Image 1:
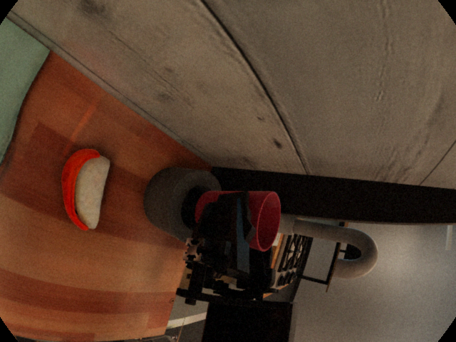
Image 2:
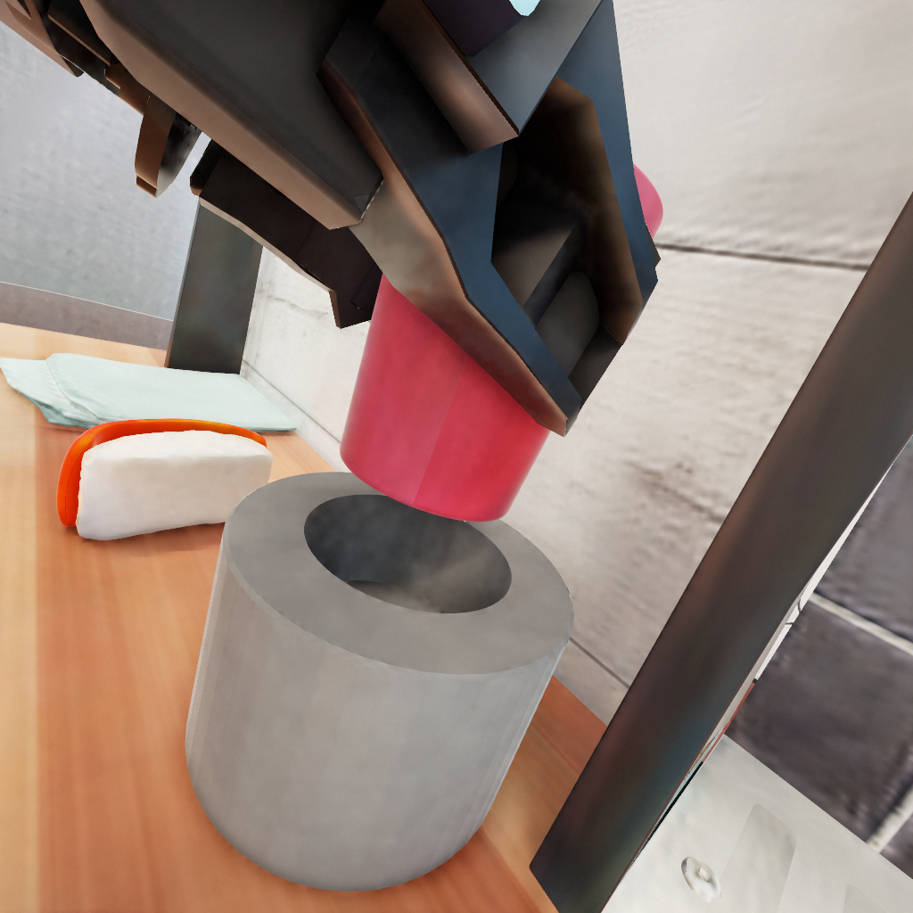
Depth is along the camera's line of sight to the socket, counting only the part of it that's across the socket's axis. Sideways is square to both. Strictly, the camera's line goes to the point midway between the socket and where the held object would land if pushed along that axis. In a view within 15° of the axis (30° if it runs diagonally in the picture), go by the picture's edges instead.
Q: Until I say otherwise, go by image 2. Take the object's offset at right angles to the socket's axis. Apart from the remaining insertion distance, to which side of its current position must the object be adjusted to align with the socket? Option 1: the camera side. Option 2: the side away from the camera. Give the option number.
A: 1
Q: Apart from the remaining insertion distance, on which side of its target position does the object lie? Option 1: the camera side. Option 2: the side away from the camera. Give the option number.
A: 2
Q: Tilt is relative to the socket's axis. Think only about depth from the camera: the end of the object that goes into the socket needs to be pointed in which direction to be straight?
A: Away from the camera
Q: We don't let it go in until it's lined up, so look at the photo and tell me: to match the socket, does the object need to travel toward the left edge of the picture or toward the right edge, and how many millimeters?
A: Toward the right edge, 1.5 mm
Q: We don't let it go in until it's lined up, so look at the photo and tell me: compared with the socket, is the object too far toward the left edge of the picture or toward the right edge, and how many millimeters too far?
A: Toward the left edge, 1.5 mm
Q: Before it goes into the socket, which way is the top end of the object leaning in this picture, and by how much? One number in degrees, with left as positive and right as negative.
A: -3°
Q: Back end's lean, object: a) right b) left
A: a
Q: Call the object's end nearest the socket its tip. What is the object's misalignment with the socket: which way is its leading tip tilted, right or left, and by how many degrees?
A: Left, 3 degrees
